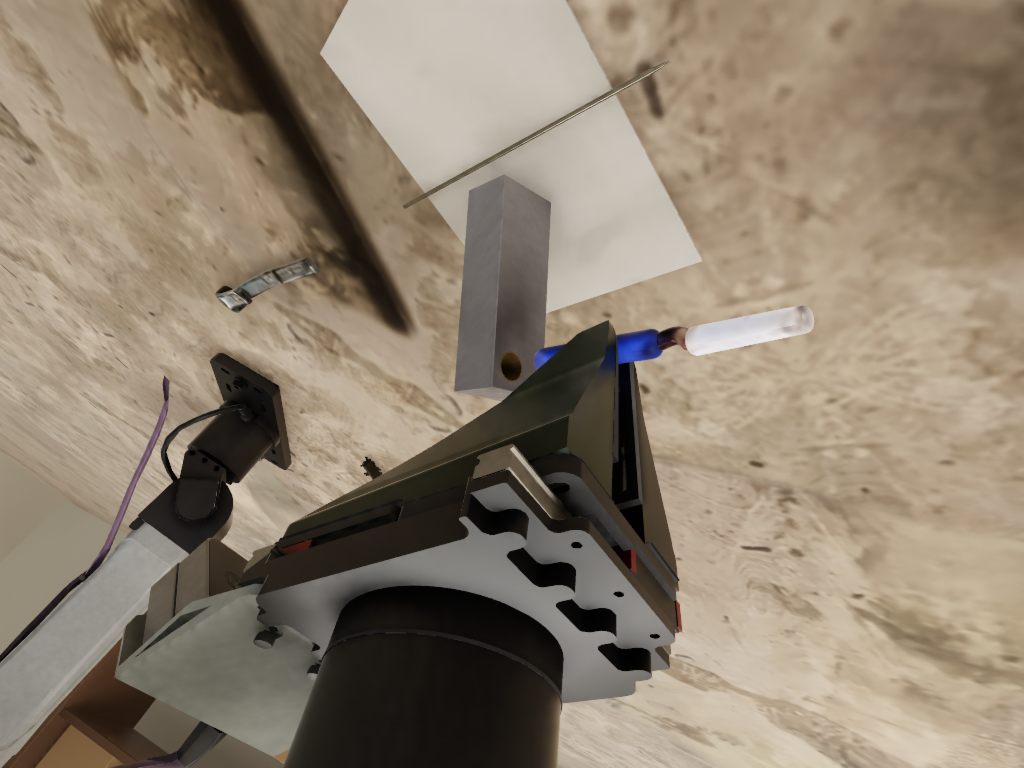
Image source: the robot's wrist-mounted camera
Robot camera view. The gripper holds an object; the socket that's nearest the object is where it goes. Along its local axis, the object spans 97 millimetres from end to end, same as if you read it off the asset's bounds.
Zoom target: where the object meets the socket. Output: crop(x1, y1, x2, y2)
crop(470, 320, 570, 420)
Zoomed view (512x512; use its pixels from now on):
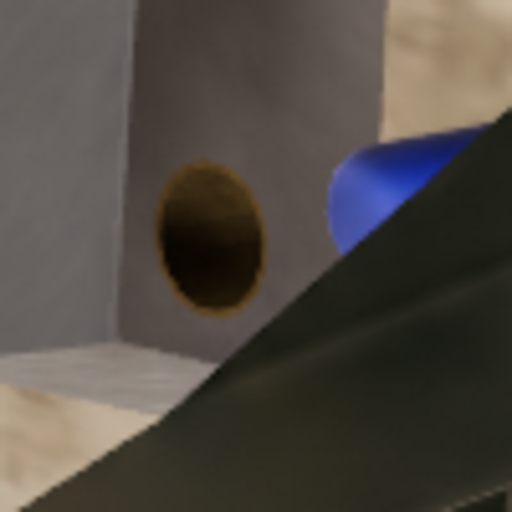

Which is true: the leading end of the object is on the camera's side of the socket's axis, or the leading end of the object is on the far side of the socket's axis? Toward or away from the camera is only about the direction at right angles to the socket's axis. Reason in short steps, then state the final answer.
Leading end at (353, 216), socket at (212, 239)
Gap along the axis ≈ 12.0 mm
Pushed straight in, it lands at (235, 233)
Its miss has a component of 24.4 px away from the camera
Scale that way ≈ 8.87 px/mm
Offset = 24.4 / 8.87 = 2.8 mm
Final answer: far side

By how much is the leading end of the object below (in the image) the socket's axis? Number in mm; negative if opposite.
-0.2
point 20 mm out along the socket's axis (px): (413, 209)
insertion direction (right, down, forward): [-0.72, 0.09, 0.69]
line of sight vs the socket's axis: 47°
